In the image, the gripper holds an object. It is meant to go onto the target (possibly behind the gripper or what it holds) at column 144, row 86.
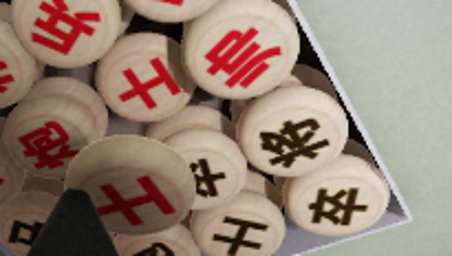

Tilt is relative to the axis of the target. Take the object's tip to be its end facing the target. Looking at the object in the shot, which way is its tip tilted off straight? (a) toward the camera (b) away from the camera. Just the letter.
a
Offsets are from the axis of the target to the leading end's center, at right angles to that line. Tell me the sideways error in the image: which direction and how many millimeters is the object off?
Left, 2.5 mm
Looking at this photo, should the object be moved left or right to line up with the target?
It should be moved right.
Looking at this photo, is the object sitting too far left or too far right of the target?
It's sitting too far left.
